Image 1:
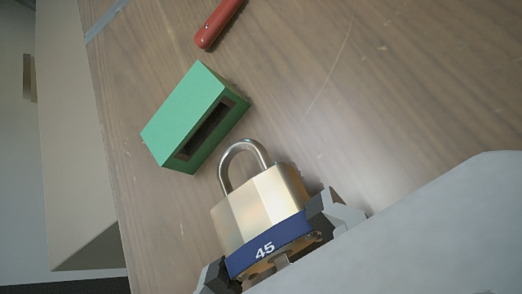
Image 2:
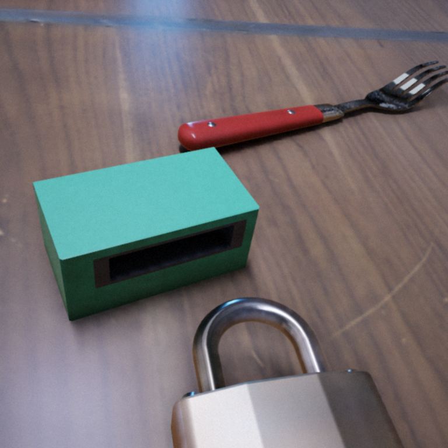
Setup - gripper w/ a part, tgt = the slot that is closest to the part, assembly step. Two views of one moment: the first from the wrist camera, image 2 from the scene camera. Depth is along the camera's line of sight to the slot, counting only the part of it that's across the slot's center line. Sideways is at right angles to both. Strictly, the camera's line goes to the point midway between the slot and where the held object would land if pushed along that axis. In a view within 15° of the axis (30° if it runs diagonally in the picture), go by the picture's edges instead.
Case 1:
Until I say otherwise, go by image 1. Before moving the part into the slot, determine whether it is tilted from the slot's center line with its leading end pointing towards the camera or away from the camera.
towards
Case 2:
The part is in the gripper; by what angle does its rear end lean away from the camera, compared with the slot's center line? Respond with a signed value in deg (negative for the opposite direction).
3
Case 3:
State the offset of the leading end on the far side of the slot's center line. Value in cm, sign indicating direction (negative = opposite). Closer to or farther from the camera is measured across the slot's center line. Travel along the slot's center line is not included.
-0.9
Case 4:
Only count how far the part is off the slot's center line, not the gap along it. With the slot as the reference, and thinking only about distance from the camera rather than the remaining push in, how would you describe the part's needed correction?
Further from the camera
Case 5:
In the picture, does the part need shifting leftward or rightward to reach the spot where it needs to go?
It needs shifting leftward.
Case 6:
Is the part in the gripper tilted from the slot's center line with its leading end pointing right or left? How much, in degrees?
14 deg right
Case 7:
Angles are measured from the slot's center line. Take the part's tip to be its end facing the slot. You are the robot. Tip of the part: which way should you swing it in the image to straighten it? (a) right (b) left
b
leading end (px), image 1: x=231, y=144
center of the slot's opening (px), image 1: x=205, y=130
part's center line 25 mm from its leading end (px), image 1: x=246, y=178
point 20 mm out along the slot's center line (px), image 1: x=219, y=148
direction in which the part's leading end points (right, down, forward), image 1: [-0.38, -0.78, 0.50]
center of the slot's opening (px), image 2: x=174, y=252
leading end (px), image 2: x=242, y=300
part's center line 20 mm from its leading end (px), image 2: x=259, y=357
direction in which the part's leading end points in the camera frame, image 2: [-0.21, -0.69, 0.70]
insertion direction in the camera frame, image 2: [-0.44, -0.66, 0.60]
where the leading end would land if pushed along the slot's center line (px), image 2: x=201, y=233
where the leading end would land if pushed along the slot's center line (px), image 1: x=208, y=116
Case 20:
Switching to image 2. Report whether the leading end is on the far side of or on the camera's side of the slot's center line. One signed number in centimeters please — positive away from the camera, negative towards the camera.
-0.2
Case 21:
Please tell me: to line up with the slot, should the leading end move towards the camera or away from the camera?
away
